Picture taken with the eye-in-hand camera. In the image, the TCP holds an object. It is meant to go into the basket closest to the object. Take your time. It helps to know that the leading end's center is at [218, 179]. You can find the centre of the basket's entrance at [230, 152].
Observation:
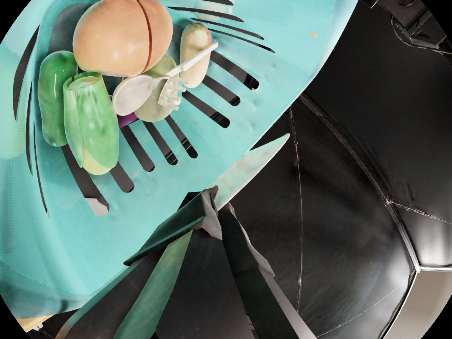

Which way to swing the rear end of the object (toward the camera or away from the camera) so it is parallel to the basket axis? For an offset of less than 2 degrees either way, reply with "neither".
neither

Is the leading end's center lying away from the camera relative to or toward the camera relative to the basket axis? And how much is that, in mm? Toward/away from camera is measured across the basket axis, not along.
Unclear from this view: somewhere between 21.0 mm toward and 3.0 mm away. I'd look again from closer, or from another side.

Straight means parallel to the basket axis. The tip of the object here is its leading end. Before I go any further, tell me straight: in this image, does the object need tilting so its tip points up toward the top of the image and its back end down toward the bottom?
No

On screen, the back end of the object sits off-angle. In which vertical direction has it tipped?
Down
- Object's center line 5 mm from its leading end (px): [224, 185]
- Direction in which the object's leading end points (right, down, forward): [-0.68, -0.73, 0.04]

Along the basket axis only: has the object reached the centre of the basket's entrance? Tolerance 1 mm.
No
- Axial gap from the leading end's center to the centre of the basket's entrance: 6.9 mm
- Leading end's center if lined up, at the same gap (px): [238, 159]
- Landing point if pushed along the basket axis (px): [210, 171]
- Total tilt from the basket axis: 3 degrees
